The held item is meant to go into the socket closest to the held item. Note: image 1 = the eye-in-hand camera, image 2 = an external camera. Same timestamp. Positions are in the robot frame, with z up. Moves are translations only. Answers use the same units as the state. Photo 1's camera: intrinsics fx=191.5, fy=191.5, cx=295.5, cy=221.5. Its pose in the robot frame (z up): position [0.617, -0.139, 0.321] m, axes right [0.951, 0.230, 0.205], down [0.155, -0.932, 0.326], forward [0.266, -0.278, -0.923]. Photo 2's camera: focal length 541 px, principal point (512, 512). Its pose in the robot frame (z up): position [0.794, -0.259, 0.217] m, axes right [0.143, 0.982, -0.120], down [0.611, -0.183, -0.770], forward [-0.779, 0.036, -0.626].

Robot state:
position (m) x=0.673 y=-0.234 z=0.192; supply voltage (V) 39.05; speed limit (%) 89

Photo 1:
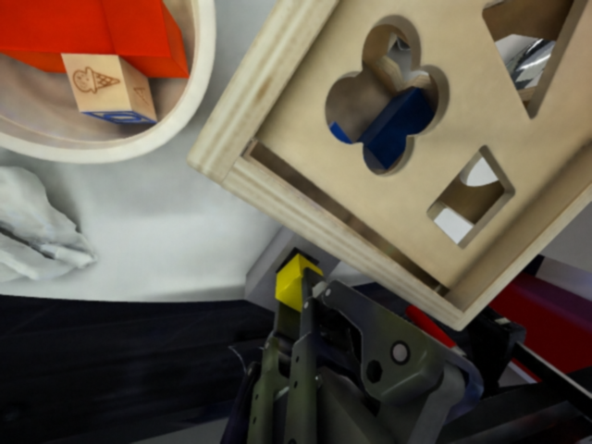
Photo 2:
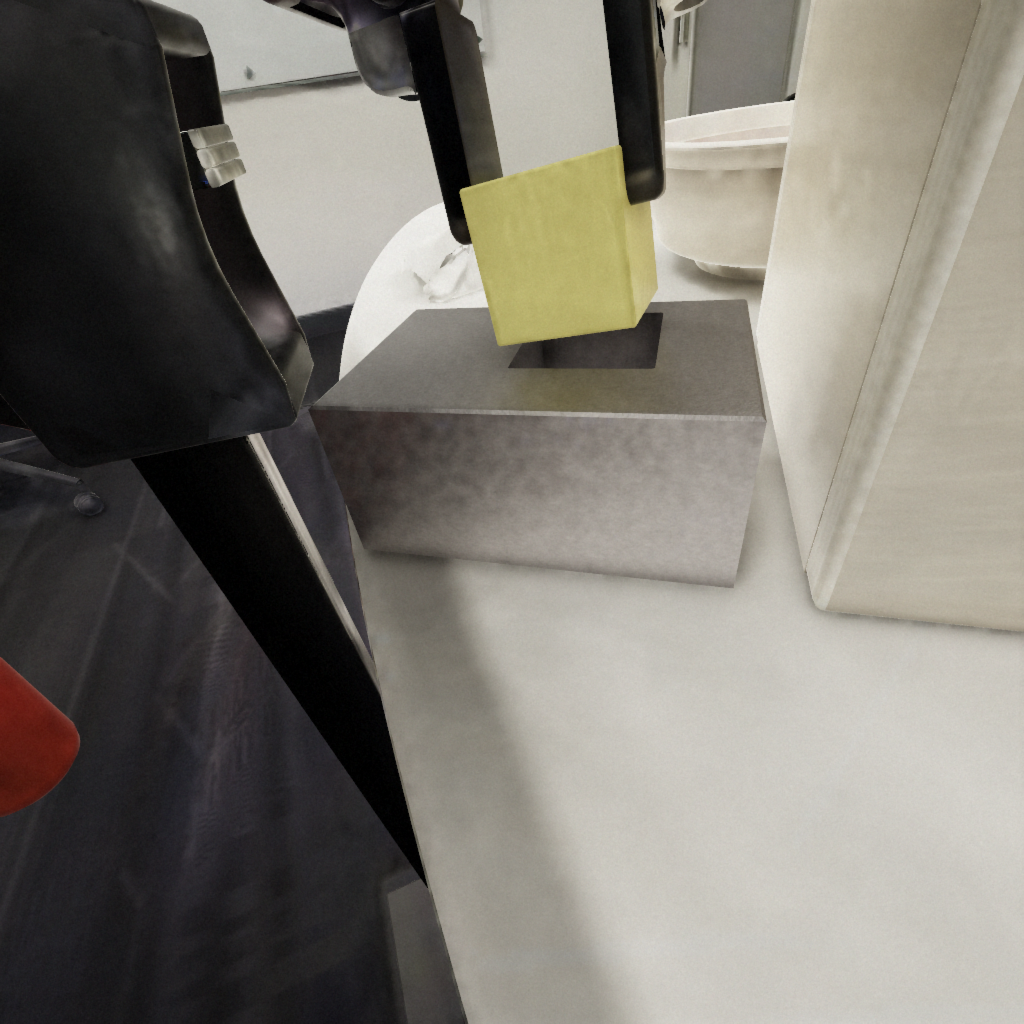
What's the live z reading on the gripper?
0.192 m
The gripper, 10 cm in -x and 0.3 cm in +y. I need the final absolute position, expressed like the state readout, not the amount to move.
x=0.573 y=-0.231 z=0.192
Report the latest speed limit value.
89%
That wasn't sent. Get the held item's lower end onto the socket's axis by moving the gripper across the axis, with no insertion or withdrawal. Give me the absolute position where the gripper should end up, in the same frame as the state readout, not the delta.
x=0.672 y=-0.232 z=0.192
